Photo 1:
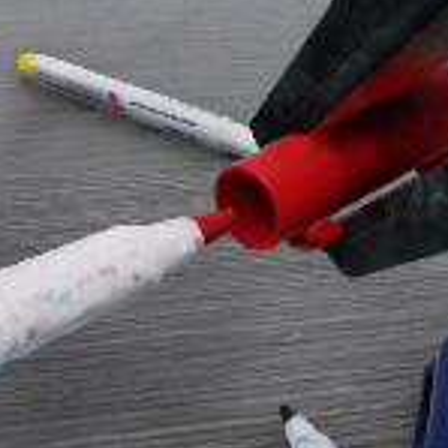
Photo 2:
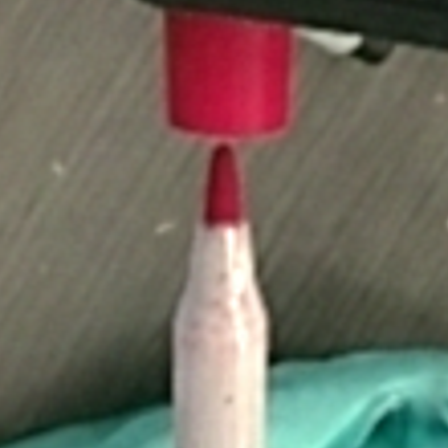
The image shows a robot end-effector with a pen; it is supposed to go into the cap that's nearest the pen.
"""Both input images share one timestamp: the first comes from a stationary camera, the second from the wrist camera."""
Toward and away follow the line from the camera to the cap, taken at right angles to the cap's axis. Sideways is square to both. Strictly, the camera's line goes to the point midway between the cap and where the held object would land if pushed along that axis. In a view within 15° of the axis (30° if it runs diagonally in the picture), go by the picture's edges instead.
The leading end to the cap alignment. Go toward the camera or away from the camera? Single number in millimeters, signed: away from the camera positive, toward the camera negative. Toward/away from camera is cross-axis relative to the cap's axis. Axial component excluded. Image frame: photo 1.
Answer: -0.3
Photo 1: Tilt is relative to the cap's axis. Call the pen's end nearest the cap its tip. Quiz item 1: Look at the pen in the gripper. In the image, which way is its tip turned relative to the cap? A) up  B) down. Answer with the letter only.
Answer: B
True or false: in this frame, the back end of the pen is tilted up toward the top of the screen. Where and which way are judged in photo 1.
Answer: True
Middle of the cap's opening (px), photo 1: (245, 209)
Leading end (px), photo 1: (235, 216)
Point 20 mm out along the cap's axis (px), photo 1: (118, 277)
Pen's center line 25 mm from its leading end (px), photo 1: (62, 290)
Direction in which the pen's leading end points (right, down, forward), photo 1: [0.66, -0.28, 0.70]
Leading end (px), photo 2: (223, 142)
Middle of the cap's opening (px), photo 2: (227, 124)
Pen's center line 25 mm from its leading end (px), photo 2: (219, 409)
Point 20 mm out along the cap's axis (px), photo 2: (224, 337)
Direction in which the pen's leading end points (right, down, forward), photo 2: [0.00, -0.91, -0.42]
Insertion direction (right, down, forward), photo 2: [-0.01, -0.88, -0.48]
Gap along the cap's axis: 1.7 mm
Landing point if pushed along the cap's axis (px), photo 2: (223, 123)
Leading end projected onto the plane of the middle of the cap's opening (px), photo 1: (245, 211)
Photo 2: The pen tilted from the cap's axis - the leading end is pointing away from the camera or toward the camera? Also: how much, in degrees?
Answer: Away, 4 degrees
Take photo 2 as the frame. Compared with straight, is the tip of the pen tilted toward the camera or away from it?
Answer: The tip is tilted 4° away from the camera.
